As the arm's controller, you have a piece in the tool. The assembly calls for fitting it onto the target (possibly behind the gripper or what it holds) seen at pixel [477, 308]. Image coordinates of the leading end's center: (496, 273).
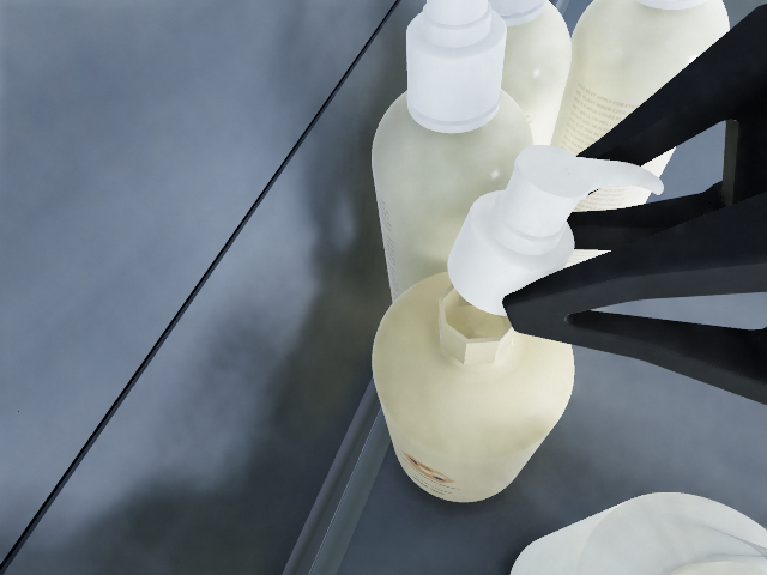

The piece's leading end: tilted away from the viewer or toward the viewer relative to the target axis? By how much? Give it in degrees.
toward, 7.4°
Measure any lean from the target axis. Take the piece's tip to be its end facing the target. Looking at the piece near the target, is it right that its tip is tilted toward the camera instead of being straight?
Yes
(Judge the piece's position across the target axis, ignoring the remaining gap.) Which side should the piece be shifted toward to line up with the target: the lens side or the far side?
the lens side
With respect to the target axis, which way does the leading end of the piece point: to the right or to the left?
left
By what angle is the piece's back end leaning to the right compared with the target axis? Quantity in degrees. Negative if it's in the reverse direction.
+12.5
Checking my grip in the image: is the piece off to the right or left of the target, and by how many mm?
Right, 3.6 mm
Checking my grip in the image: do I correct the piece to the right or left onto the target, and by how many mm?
Left, 3.6 mm
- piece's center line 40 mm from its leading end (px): (555, 168)
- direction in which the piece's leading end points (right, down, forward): [-0.15, 0.57, 0.81]
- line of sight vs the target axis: 29.2°
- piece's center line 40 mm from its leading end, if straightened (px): (515, 176)
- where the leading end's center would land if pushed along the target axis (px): (493, 285)
